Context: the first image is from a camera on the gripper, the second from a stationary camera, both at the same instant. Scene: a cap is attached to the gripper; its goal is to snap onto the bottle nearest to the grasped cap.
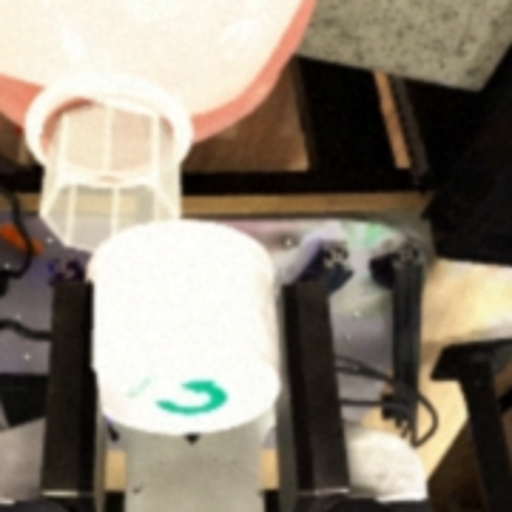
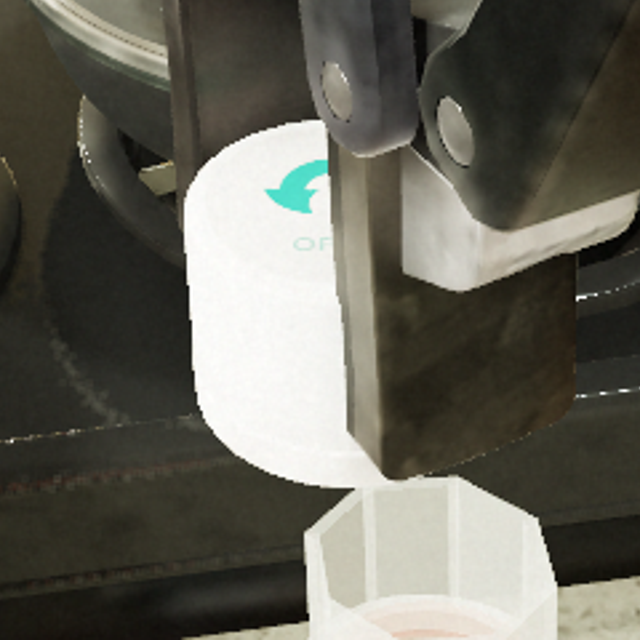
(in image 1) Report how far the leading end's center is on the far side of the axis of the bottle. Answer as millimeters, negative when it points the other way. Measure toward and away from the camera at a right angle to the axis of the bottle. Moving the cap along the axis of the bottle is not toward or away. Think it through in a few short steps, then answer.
Image 1: leading end at [180, 275], bottle at [110, 216]
Image 2: leading end at [344, 383], bottle at [427, 559]
Let g be the gap along the axis, d the offset away from image 1's camera, and s the offset to the right in image 1
s ≈ 12.3 mm
In image 1 it looks 9.4 mm out along the axis: 0.78 g + 0.62 d - 0.03 s = 9.4
In image 2 it looks -8.0 mm across the axis (right is positive): 0.88 d - 0.48 s = -8.0
Solving: g = 14.4 mm, d = -2.4 mm
Answer: -2.4
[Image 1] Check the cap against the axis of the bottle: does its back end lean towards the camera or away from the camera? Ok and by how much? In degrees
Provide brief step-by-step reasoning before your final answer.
If it were straight, the cap would be seen about 55° from end-on
It's seen about 54° from end-on
Its back end leans 55 - 54 = 1° towards the camera, so its leading end points away from the camera
Answer: 1 deg towards
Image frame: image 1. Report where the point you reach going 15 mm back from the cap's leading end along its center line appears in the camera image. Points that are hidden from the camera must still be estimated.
[181, 351]
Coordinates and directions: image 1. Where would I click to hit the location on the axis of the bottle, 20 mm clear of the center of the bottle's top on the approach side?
[105, 309]
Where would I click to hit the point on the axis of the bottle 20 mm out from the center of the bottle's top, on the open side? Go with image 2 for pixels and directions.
[425, 406]
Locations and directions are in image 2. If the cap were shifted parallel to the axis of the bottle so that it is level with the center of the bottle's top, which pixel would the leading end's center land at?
[349, 489]
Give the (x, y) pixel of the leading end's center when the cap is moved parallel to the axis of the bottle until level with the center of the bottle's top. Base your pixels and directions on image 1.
[179, 209]
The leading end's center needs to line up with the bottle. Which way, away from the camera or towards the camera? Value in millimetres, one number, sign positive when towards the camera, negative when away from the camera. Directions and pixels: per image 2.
9.8
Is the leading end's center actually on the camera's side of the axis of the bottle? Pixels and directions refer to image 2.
no
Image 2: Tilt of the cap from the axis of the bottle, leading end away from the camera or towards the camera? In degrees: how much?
0 deg
